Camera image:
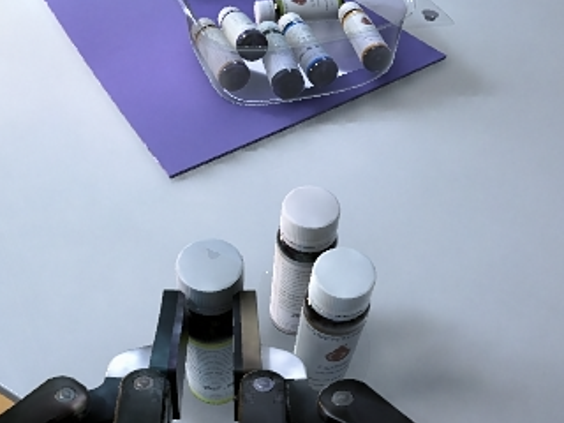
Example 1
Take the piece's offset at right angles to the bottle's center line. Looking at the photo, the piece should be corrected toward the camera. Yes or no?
Yes

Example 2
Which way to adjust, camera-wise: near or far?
Near.
